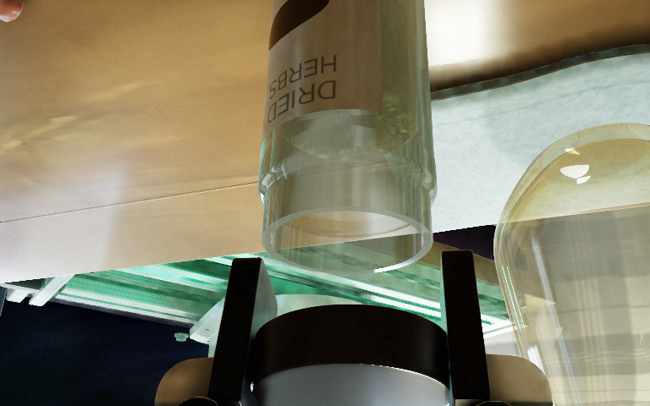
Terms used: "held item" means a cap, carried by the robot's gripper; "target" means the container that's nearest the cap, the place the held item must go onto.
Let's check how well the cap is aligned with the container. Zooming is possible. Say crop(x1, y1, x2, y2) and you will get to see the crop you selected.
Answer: crop(220, 76, 550, 406)
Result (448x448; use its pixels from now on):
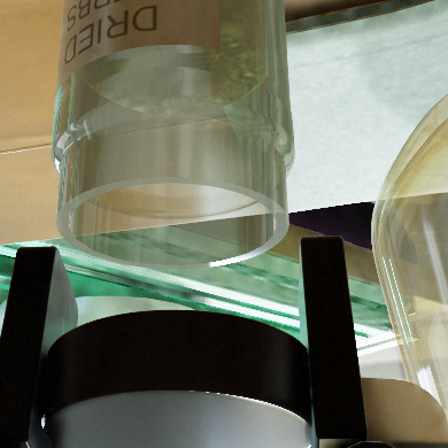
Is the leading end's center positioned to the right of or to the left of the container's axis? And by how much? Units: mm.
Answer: right, 1 mm
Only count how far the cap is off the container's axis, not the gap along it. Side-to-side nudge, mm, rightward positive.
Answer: -1 mm
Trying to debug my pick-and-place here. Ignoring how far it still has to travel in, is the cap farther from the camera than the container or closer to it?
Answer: Farther
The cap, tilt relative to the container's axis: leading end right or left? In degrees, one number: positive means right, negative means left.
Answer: 0.5
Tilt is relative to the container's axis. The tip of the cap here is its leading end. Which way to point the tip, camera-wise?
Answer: Toward the camera.
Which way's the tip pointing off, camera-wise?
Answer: Away from the camera.
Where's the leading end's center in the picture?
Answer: (179, 366)
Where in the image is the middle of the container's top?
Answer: (171, 228)
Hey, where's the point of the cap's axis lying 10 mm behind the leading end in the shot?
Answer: (178, 425)
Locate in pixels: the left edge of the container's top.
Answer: (56, 227)
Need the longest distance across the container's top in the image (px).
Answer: 231 px
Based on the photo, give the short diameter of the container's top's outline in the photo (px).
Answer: 91 px
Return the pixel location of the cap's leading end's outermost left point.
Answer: (47, 363)
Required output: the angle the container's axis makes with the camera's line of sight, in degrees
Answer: 66.9 deg
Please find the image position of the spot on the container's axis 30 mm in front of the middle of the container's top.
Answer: (170, 412)
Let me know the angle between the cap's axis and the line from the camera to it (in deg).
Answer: 68.2 deg
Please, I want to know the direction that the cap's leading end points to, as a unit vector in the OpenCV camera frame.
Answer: [0.03, -0.82, 0.57]
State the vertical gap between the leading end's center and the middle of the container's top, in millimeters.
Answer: 20 mm
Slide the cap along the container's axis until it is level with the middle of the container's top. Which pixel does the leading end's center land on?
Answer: (179, 253)
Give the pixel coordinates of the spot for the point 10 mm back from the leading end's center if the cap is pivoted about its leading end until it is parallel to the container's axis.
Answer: (178, 427)
